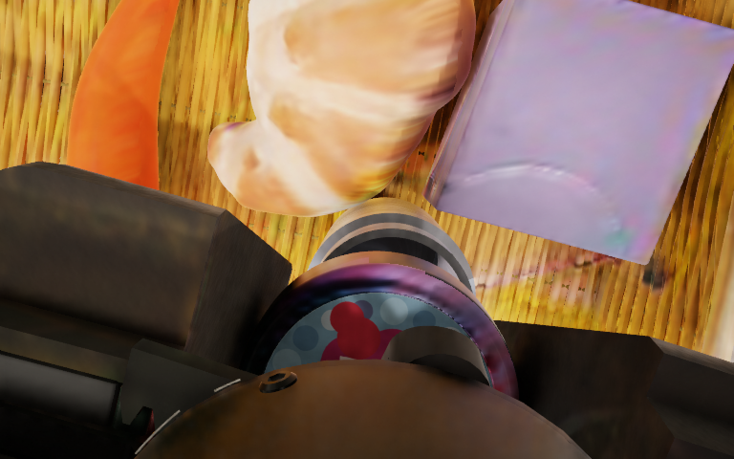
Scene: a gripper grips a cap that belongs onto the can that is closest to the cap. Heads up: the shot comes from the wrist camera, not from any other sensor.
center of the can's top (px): (390, 312)
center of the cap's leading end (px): (376, 377)
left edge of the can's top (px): (305, 312)
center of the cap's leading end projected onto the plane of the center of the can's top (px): (375, 334)
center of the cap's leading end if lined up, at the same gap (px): (394, 350)
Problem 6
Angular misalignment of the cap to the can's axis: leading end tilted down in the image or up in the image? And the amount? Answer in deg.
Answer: 0.9° down
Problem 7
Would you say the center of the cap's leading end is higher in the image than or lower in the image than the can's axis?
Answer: lower
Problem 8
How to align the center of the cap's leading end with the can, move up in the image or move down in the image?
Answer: up
